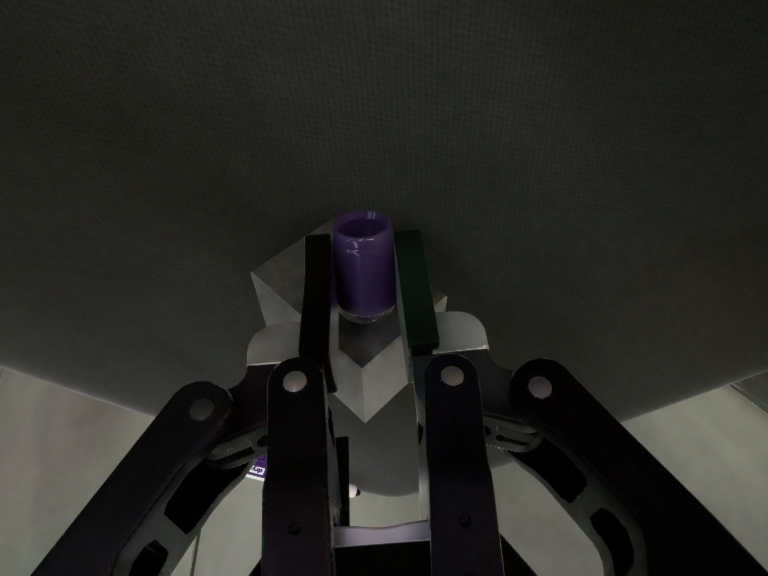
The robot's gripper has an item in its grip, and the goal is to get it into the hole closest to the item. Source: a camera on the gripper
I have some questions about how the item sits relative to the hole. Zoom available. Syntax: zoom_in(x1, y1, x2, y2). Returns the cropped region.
zoom_in(240, 200, 480, 440)
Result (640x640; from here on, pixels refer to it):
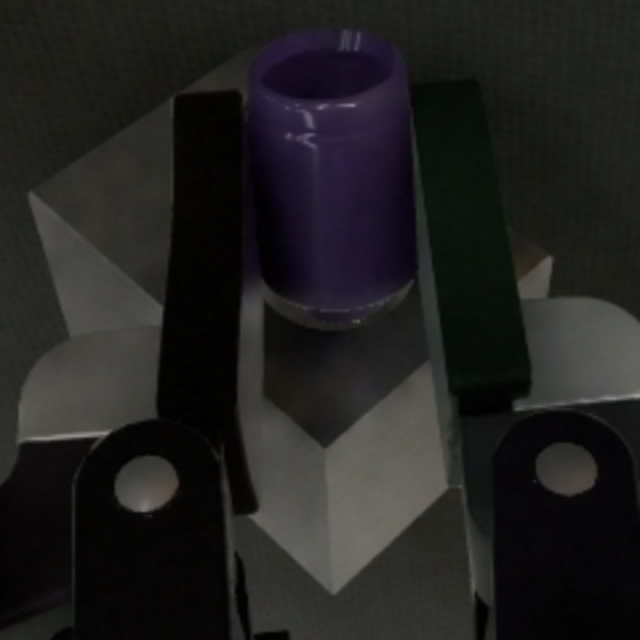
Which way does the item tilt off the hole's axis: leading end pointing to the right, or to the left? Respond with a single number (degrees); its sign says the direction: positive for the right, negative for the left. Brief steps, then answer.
Leading end at [342, 298]
20 mm back along its center line: [331, 146]
If it were straight, that would be at [338, 178]
The difference has a component of 5.9 px to the left
At about 9.9 px/mm, that's 5.9 / 9.9 = 0.6 mm
Its back end leans asin(0.6 / 20) = 2° that way, so its leading end points to the right
So: 2
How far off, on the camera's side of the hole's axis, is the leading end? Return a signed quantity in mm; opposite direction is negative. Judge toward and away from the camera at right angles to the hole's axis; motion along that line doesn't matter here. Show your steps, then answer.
Leading end at [342, 298], hole at [334, 264]
Gap along the axis ≈ 3.5 mm
Pushed straight in, it lands at [343, 316]
Its miss has a component of 52.0 px nearer to the camera
Scale that way ≈ 6.98 px/mm
Offset = 52.0 / 6.98 = 7.4 mm
So: 7.4
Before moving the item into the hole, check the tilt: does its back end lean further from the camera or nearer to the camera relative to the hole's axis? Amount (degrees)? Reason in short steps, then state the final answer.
If it were straight, the item would be seen about 37° from end-on
It's seen about 51° from end-on
Its back end leans 51 - 37 = 14° further from the camera, so its leading end points nearer to the camera
So: 14 degrees further
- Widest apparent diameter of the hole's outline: 160 px
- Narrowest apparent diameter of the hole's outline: 125 px
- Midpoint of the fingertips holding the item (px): [332, 153]
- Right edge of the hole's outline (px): [414, 261]
